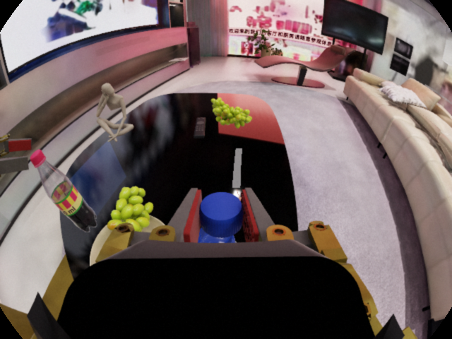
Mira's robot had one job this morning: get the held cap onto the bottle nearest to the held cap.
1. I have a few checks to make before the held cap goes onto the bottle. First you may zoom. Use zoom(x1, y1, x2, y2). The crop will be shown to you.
zoom(160, 170, 260, 270)
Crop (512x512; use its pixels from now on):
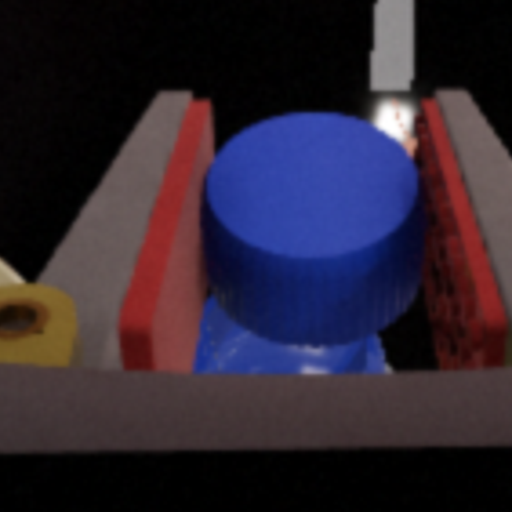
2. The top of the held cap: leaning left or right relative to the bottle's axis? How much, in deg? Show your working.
Bottom at x=314, y=261
10 mm back along its center line: x=313, y=211
If it were straight, that would be at x=312, y=223
The difference has a component of 1.9 px right
At about 7.61 px/mm, that's 1.9 / 7.61 = 0.2 mm
Its top leans asin(0.2 / 10) = 1° that way, so its bottom points left
Answer: Right, 1°
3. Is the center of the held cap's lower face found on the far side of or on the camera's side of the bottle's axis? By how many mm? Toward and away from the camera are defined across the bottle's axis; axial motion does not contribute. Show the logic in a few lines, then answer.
Bottom at x=314, y=261, bottle at x=280, y=326
Gap along the axis ≈ 10.2 mm
Pushed straight on, it lands at x=316, y=295
Its miss has a component of 27.6 px away from the camera
Scale that way ≈ 5.97 px/mm
Offset = 27.6 / 5.97 = 4.6 mm
Answer: Far side, 4.6 mm
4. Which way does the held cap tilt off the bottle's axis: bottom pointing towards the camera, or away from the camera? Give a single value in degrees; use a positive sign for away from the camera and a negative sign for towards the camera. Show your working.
If it were straight, the held cap would be seen about 30° from end-on
It's seen about 41° from end-on
Its top leans 41 - 30 = 11° away from the camera, so its bottom points towards the camera
Answer: -11
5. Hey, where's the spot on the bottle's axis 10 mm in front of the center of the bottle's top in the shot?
x=276, y=294
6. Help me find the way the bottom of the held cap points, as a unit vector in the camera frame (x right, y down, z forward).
[0.00, 0.84, 0.54]
